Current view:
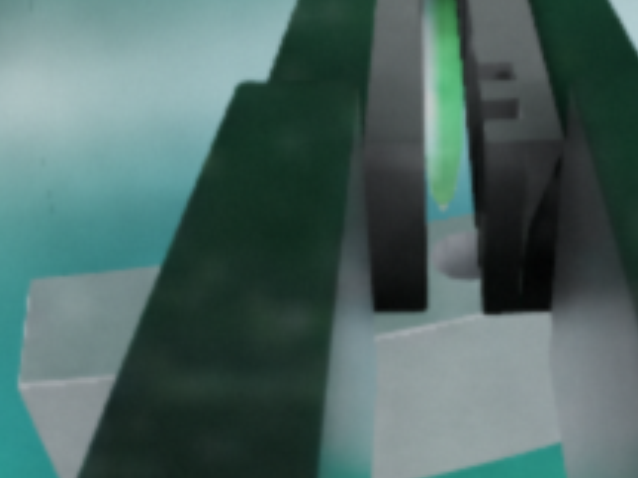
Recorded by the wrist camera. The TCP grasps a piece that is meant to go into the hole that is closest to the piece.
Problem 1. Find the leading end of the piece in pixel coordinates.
(443, 212)
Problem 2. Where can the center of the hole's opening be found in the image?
(469, 255)
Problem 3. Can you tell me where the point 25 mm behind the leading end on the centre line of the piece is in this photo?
(441, 30)
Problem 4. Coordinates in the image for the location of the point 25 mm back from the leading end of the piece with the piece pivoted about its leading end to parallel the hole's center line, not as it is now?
(436, 30)
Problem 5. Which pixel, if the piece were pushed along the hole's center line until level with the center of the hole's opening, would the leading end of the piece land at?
(444, 247)
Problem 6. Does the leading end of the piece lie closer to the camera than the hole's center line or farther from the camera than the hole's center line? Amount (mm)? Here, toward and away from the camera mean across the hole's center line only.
Farther, 1.6 mm
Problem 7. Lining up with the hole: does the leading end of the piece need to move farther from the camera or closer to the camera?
Closer
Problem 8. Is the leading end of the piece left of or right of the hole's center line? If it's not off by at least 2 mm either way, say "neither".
Left
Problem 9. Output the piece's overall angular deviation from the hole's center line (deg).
1°
